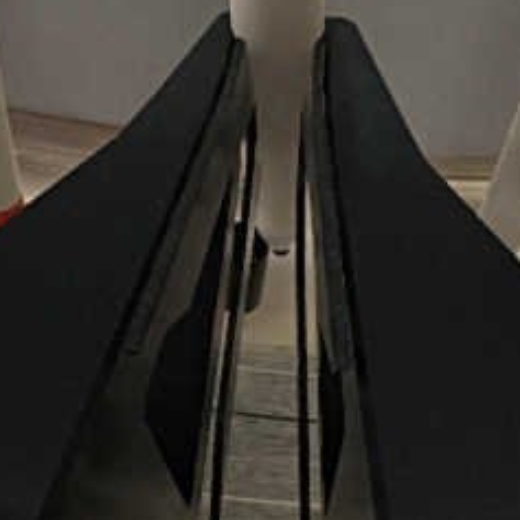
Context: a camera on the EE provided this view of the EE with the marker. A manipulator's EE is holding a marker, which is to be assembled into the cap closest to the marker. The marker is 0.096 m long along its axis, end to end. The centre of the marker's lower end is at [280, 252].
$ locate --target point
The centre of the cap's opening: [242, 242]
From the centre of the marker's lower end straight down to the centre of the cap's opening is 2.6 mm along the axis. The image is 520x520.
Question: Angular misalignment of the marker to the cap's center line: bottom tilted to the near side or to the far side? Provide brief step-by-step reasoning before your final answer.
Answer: If it were straight, the marker would be seen about 32° from end-on
It's seen about 22° from end-on
Its back end leans 32 - 22 = 10° to the near side, so its bottom points to the far side
So: Far side

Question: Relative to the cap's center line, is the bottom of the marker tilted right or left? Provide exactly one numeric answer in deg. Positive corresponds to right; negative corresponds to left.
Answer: 4

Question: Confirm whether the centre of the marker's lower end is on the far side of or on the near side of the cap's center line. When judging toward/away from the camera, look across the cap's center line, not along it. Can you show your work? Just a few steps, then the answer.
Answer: Bottom at [280, 252], cap at [242, 242]
Gap along the axis ≈ 2.6 mm
Pushed straight in, it lands at [279, 259]
Its miss has a component of 13.1 px to the near side
Scale that way ≈ 4.17 px/mm
Offset = 13.1 / 4.17 = 3.1 mm
So: Near side
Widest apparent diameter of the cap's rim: 46 px
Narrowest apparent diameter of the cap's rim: 37 px
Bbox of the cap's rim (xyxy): [219, 223, 265, 260]
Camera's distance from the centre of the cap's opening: 16.3 cm
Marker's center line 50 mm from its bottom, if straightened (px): [307, 75]
